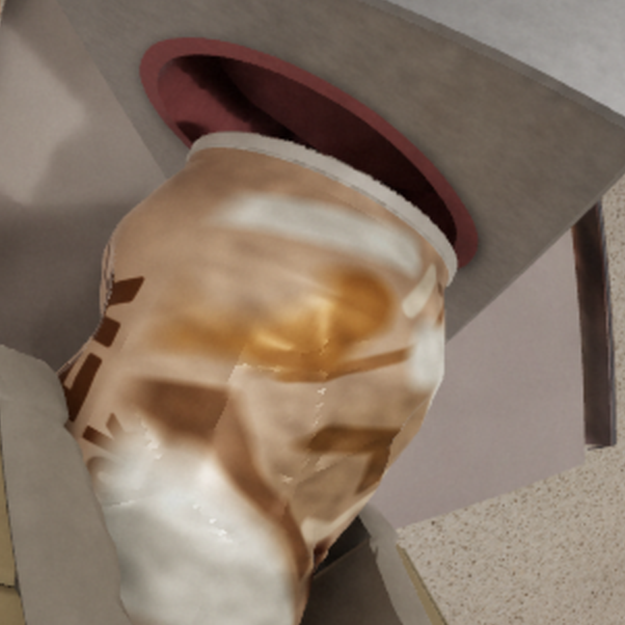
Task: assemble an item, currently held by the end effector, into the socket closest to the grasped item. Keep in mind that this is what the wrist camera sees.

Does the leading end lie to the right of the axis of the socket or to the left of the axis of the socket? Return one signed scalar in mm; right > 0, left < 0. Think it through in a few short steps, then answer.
Leading end at (322, 213), socket at (299, 169)
Gap along the axis ≈ 5.0 mm
Pushed straight in, it lands at (334, 191)
Its miss has a component of 41.1 px right
Scale that way ≈ 5.23 px/mm
Offset = 41.1 / 5.23 = 7.9 mm
=> 7.9

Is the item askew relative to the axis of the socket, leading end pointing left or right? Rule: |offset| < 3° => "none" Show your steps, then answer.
Leading end at (322, 213)
50 mm back along its center line: (205, 456)
If it were straight, that would be at (185, 445)
The difference has a component of 22.6 px right
At about 5.57 px/mm, that's 22.6 / 5.57 = 4.1 mm
Its tail end leans asin(4.1 / 50) = 5° that way, so its leading end points left
=> left
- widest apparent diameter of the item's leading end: 289 px
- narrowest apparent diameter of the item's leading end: 92 px
